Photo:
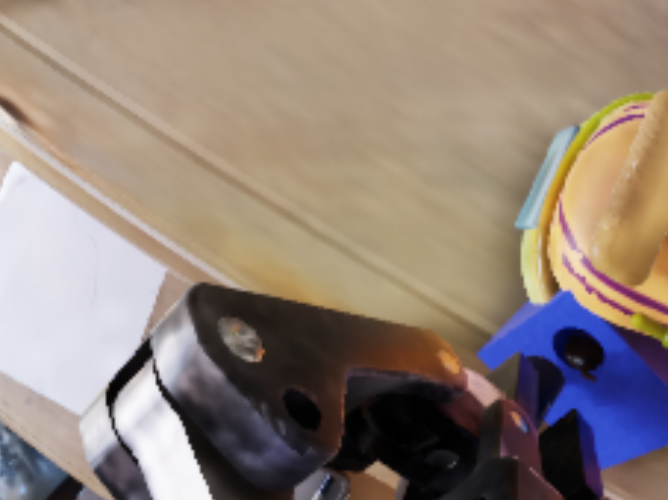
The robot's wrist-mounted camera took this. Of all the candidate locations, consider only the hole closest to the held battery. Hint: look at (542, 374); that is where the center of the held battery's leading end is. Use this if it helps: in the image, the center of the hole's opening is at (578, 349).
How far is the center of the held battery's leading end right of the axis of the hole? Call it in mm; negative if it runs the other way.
-4.8
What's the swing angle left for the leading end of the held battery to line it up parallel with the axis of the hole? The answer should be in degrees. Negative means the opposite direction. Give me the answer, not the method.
0
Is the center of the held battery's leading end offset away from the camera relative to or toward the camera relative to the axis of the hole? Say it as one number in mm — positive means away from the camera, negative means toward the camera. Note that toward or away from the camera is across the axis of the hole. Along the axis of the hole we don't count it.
+6.3
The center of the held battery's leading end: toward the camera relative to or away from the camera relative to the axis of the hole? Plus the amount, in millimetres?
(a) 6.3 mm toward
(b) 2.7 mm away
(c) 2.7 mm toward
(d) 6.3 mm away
d
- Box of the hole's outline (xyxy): [551, 327, 605, 371]
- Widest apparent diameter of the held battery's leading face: 50 px
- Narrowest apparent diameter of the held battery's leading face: 32 px
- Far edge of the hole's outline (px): (567, 365)
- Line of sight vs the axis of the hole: 48°
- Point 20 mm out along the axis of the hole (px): (548, 398)
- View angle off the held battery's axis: 51°
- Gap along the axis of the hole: 9.0 mm
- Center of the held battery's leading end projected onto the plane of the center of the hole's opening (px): (555, 353)
